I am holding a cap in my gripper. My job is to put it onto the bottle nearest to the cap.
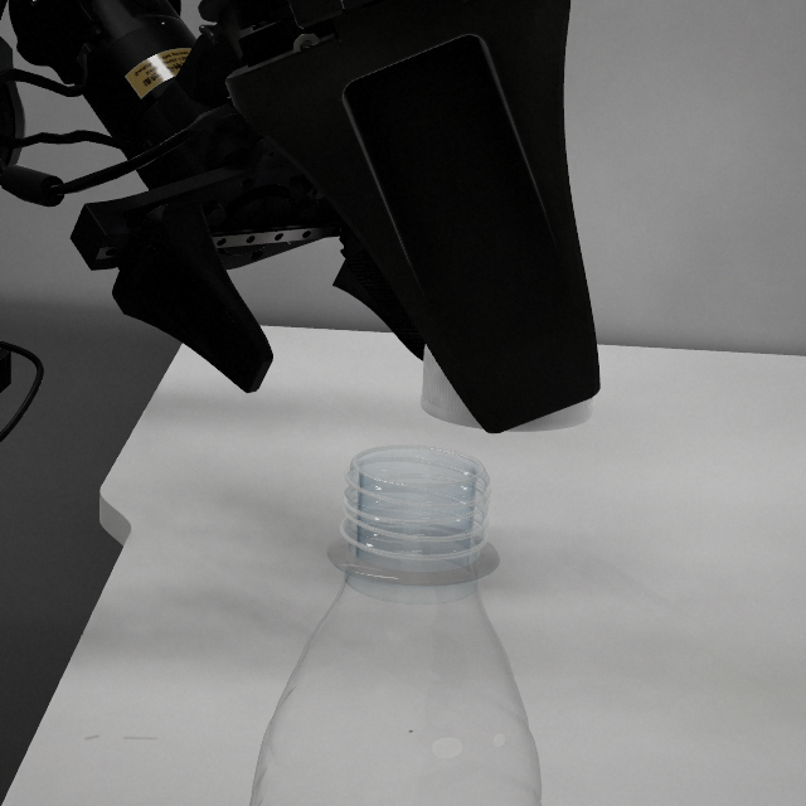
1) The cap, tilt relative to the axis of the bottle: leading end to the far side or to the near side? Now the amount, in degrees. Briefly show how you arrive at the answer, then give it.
If it were straight, the cap would be seen about 75° from end-on
It's seen about 75° from end-on
Its top leans 75 - 75 = 0°
Answer: 0 deg
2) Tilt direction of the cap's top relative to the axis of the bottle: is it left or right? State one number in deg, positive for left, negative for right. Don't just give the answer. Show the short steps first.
Leading end at [506, 407]
10 mm back along its center line: [509, 354]
If it were straight, that would be at [511, 354]
The difference has a component of 1.3 px left
At about 5.55 px/mm, that's 1.3 / 5.55 = 0.2 mm
Its top leans asin(0.2 / 10) = 1° that way, so its leading end points right
Answer: 1
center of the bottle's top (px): [418, 463]
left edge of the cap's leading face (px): [420, 403]
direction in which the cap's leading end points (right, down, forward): [-0.03, 0.97, 0.26]
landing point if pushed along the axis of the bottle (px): [502, 468]
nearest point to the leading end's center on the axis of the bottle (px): [422, 402]
